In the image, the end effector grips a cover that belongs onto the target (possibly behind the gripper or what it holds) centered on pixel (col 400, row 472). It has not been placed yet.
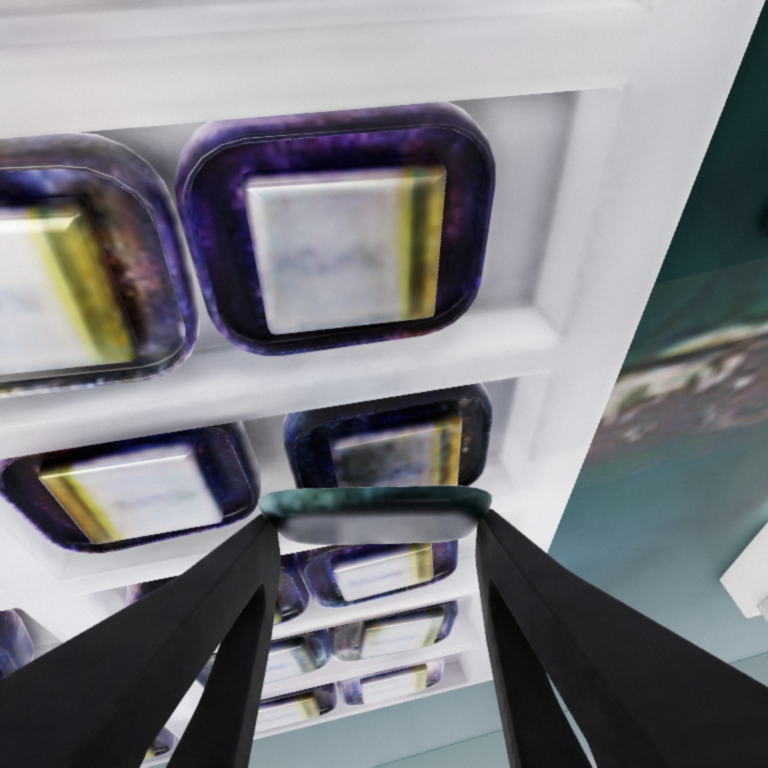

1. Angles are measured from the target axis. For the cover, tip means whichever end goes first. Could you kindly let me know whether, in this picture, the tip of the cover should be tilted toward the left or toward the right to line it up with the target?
The tip should be tilted toward the left.
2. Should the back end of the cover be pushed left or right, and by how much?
Right, 13°
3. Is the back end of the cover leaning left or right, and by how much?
Left, 13°
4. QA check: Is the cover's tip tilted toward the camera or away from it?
The tip is tilted 18° toward the camera.
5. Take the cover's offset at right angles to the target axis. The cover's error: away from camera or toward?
Toward the camera.
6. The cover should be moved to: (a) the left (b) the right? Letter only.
b
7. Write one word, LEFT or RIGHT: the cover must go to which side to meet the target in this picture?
RIGHT
